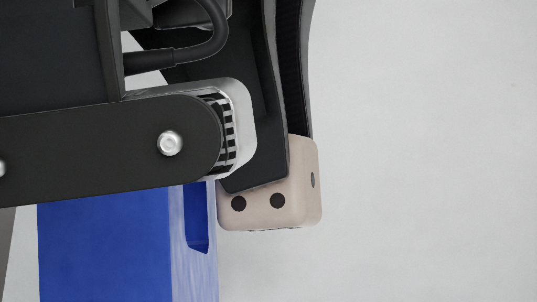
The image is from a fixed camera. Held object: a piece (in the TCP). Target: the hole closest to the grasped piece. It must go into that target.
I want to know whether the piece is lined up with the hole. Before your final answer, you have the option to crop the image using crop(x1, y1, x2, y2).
crop(130, 72, 360, 302)
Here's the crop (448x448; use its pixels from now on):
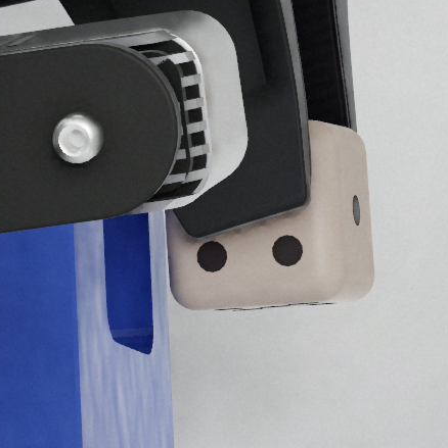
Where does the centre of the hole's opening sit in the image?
(127, 245)
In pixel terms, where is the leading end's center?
(182, 224)
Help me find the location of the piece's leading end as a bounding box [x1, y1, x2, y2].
[155, 139, 209, 306]
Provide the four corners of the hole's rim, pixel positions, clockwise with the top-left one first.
(98, 127), (145, 156), (154, 357), (107, 339)
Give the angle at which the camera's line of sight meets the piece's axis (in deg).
75°
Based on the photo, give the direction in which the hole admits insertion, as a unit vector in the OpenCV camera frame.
[-0.98, 0.08, 0.18]
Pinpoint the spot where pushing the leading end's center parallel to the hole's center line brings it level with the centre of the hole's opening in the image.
(124, 228)
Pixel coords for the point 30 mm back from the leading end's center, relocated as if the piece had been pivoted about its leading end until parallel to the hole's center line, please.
(357, 211)
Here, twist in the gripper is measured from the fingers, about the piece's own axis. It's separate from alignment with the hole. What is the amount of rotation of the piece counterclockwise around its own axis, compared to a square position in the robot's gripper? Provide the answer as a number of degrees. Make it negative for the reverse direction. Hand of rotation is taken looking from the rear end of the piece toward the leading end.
2
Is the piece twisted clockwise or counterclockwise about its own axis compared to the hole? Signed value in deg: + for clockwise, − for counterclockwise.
-5
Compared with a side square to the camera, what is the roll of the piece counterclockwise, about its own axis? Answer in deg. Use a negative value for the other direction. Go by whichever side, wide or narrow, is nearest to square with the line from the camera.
-3
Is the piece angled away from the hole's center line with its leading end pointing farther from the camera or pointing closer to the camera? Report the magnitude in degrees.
farther, 3°
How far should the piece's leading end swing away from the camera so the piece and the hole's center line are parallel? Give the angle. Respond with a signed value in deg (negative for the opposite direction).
-3
